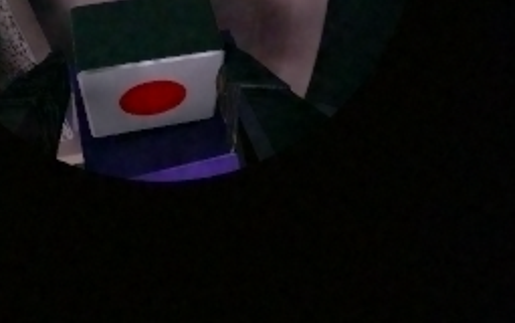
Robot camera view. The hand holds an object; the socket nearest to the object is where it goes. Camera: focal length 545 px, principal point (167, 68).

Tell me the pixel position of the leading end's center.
(148, 99)
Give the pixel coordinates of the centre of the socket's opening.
(165, 99)
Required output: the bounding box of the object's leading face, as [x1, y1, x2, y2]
[85, 63, 214, 139]
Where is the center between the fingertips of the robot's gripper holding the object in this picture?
(144, 53)
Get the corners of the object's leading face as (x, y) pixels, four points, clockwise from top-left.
(85, 82), (200, 63), (214, 118), (92, 139)
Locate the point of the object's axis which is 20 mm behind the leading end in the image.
(145, 64)
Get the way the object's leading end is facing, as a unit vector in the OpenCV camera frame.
[0.01, 0.55, 0.84]
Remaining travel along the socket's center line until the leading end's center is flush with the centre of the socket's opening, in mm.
1.3 mm
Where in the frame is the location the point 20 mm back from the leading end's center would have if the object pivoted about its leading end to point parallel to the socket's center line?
(140, 65)
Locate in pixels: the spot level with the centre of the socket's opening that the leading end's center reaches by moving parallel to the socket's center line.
(149, 101)
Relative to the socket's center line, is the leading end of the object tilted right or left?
left
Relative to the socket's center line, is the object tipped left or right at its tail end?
right
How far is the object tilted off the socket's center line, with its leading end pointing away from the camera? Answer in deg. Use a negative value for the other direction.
0.0
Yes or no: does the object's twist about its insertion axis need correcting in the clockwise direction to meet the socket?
No
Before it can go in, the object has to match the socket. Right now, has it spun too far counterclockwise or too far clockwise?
clockwise
